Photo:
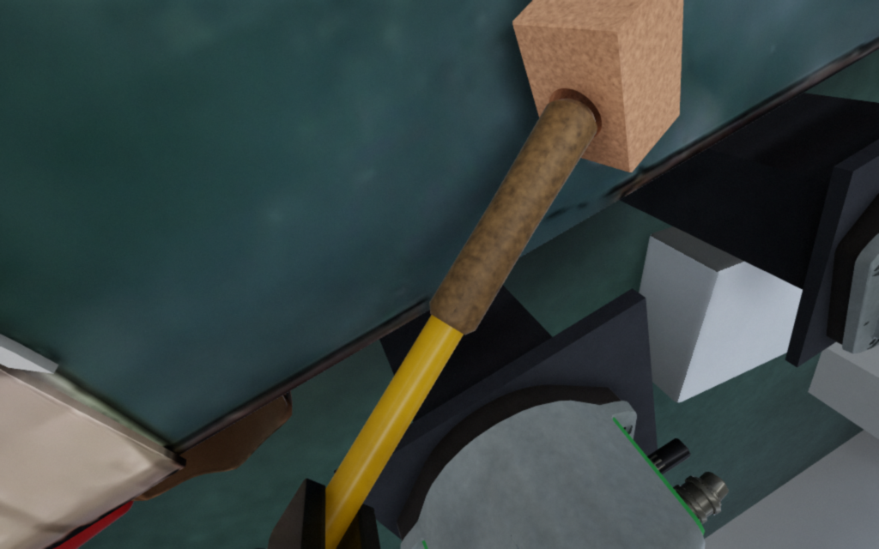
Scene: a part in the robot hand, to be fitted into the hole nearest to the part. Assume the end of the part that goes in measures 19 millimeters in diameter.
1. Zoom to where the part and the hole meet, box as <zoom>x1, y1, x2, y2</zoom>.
<zoom>410, 0, 660, 250</zoom>
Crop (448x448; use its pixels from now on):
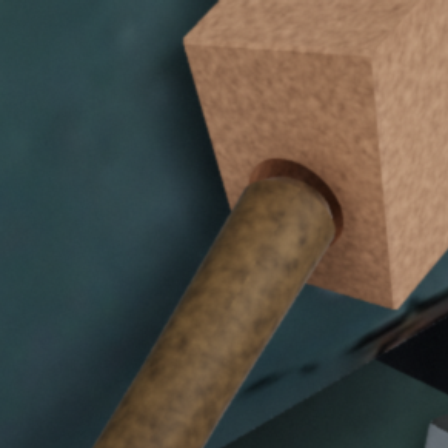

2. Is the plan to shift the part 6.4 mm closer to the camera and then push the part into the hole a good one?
No. That move goes the wrong way. Tilt the part's rear end 10.3° left and 3.6° closer to the camera, pivoting on its leading end. Move the part 6.4 mm farther from the camera. Then guide it straight in.

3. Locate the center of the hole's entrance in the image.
(294, 205)

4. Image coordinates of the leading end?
(294, 202)

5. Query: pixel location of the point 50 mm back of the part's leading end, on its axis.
(161, 427)

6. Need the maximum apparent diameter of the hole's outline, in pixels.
110 px

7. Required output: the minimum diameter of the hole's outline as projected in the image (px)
71 px

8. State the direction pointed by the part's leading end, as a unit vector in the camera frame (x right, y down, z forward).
[0.52, -0.85, 0.08]

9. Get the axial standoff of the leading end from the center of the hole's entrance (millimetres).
4.0 mm

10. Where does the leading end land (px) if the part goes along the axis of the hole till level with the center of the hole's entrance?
(307, 188)

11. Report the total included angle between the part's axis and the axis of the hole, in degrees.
10.9°
